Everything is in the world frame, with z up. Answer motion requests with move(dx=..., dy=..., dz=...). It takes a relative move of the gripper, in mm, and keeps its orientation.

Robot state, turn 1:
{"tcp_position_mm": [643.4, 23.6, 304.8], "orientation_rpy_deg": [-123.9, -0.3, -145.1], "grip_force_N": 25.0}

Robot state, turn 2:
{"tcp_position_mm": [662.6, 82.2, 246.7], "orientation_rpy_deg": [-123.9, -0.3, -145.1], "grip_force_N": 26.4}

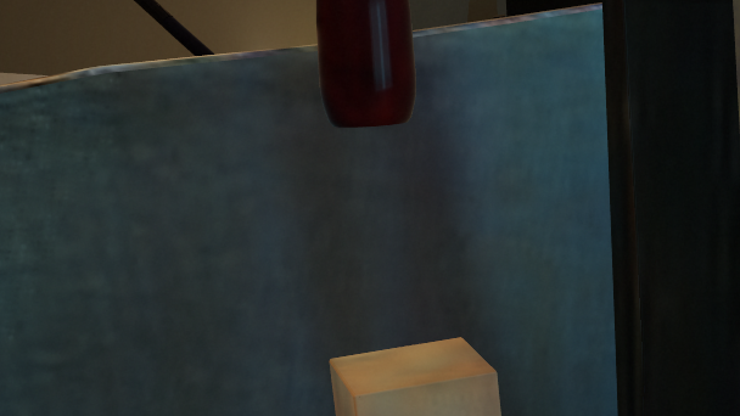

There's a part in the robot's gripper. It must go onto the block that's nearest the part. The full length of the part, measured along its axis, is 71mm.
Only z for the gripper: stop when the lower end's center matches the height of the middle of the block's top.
move(dx=0.0, dy=0.0, dz=-48.3)

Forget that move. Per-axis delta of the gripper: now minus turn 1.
[19.2, 58.6, -58.1]

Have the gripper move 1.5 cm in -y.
move(dx=0.0, dy=-15.0, dz=0.0)
